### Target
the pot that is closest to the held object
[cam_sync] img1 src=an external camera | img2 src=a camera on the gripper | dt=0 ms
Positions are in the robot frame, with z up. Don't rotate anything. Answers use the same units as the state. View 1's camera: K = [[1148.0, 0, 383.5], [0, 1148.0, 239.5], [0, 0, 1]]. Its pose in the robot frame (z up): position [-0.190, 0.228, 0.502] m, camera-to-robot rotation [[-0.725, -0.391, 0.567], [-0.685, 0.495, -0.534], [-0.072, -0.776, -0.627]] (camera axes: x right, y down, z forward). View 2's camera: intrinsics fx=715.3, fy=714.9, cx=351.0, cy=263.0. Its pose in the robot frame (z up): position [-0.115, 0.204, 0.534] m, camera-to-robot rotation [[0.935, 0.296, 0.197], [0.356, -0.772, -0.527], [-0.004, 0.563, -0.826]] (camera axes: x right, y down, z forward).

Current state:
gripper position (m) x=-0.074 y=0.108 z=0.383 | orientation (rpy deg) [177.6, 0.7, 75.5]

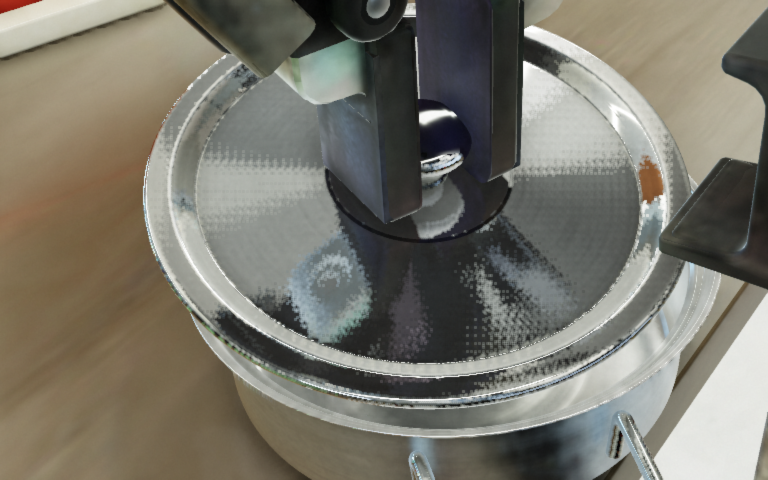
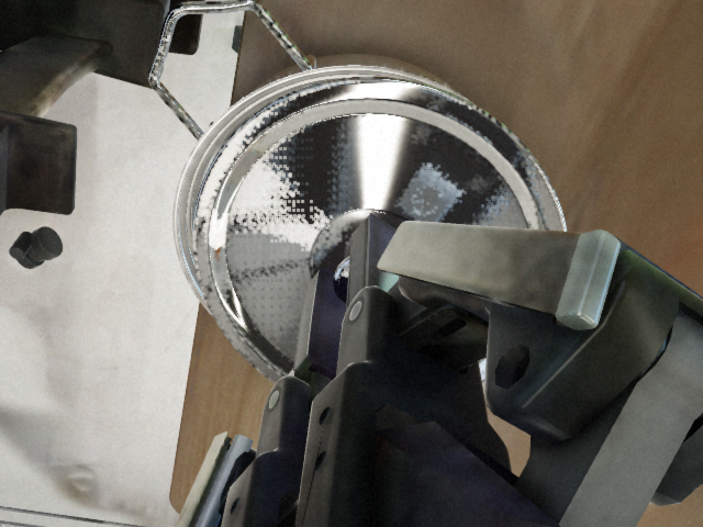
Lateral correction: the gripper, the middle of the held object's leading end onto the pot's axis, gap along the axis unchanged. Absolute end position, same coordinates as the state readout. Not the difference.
x=-0.079 y=0.106 z=0.383

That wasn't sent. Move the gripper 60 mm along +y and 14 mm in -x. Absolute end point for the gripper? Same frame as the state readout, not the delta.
x=-0.088 y=0.168 z=0.383
